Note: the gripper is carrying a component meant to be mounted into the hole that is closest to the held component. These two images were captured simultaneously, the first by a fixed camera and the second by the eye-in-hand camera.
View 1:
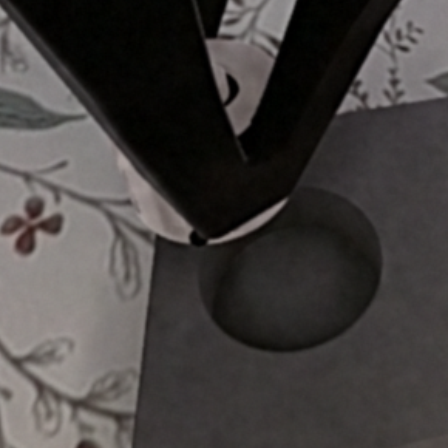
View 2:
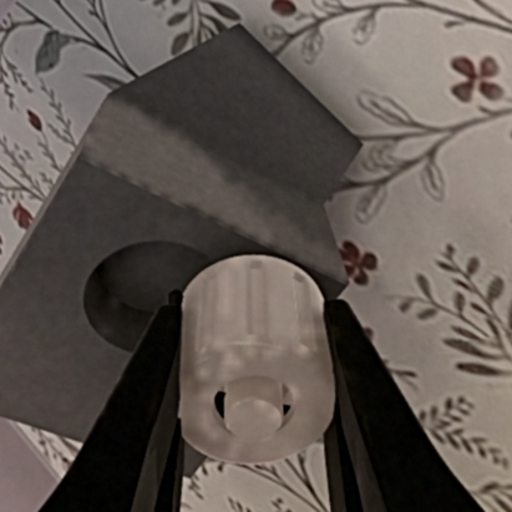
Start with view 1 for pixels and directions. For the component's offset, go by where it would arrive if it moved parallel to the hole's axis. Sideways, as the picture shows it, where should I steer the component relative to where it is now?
Further right

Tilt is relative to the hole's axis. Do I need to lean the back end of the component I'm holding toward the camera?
No.

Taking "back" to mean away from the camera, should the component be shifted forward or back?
forward

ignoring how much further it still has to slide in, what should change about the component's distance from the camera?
make it closer
